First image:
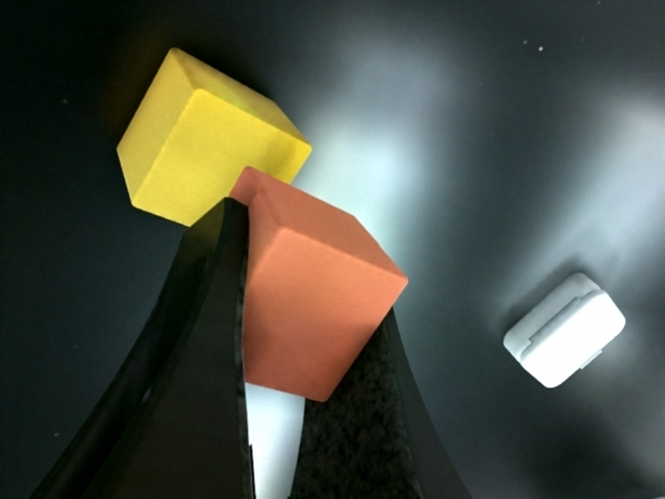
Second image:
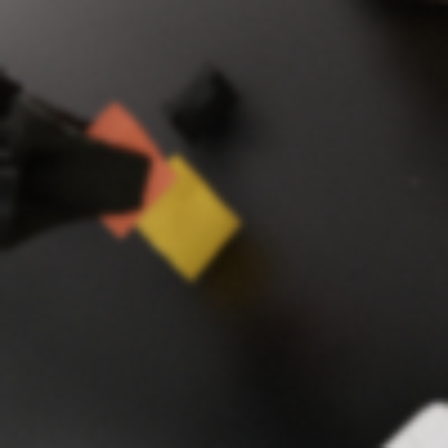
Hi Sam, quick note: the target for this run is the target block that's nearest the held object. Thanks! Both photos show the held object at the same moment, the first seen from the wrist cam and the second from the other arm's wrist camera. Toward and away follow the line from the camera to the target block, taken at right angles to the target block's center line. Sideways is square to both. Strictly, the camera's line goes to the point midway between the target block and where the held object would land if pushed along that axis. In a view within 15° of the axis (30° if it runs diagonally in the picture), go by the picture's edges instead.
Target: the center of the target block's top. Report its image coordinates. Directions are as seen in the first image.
(225, 175)

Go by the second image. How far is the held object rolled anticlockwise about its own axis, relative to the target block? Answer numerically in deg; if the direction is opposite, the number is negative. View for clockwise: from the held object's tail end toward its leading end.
1

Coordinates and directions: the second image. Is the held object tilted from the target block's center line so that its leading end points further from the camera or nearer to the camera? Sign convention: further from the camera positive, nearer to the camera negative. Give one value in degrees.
-5

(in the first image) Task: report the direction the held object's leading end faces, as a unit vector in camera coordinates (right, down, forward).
[-0.35, -0.47, 0.81]

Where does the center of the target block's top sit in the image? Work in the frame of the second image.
(163, 196)

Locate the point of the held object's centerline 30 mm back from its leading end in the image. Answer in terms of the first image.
(306, 318)

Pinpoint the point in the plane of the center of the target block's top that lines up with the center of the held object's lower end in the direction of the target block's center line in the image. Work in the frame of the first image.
(249, 214)

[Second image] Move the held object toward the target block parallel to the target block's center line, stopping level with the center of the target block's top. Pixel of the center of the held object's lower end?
(161, 220)

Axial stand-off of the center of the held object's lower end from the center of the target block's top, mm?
17.4 mm

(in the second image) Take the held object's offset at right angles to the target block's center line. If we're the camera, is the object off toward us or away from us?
toward us

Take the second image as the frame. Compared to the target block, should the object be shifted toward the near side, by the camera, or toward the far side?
Toward the far side, 11.8 mm.

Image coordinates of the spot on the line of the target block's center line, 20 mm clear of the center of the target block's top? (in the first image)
(247, 215)

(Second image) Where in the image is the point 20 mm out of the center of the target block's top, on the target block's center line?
(138, 169)

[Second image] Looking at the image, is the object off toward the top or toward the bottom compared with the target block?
It's off toward the bottom of the image.

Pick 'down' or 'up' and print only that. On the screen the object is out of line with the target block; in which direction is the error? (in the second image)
down

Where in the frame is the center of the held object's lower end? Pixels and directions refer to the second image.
(138, 196)

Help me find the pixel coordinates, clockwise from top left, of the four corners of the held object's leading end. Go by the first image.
(245, 163), (356, 215), (287, 323), (175, 286)

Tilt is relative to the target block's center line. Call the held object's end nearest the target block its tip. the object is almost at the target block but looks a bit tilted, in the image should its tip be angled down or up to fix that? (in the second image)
its tip should be angled up.

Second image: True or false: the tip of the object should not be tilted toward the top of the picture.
False

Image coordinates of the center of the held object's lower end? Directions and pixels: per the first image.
(268, 250)

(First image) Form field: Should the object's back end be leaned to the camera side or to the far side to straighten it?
The back end should be leaned 6° to the far side.

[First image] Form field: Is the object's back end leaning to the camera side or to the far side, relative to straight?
The back end leans 6° to the camera side.
